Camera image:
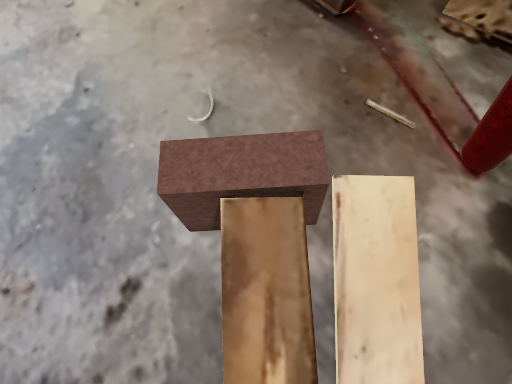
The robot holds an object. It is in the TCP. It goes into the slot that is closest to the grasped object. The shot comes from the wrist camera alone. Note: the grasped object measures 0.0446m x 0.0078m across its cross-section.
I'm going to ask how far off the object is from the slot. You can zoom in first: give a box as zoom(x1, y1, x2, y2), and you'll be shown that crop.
zoom(110, 104, 390, 384)
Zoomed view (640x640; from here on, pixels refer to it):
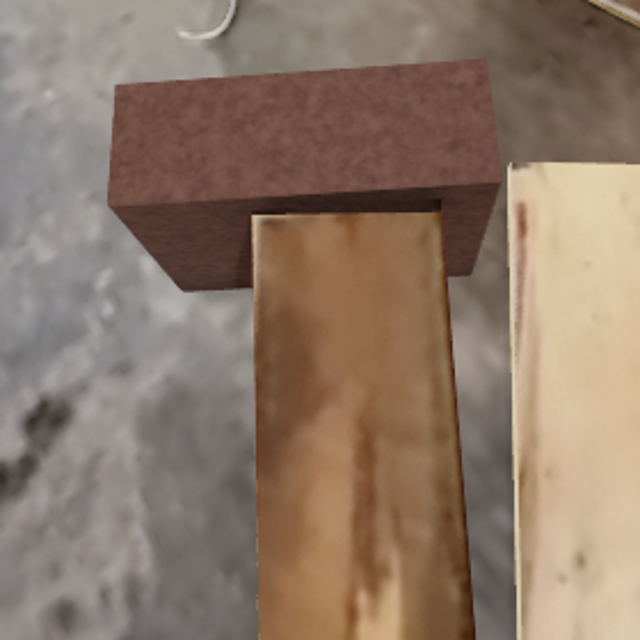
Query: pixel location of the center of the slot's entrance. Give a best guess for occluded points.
[346, 211]
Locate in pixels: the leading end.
[346, 216]
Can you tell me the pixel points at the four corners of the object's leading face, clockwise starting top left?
[251, 214], [442, 207], [438, 219], [255, 226]
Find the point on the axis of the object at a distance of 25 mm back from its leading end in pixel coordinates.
[351, 319]
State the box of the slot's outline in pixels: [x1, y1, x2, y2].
[249, 198, 442, 223]
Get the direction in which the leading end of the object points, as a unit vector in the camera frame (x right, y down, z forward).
[-0.04, -0.92, 0.38]
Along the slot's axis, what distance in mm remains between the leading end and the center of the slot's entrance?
2 mm
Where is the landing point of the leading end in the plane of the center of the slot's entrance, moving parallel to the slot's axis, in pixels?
[346, 208]
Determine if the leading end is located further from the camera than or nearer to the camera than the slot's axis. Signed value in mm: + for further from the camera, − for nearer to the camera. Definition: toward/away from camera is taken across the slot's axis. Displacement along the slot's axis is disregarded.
-2
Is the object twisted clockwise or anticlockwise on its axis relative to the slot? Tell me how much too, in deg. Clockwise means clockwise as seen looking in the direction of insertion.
3 degrees clockwise
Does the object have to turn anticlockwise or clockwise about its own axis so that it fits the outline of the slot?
Anticlockwise
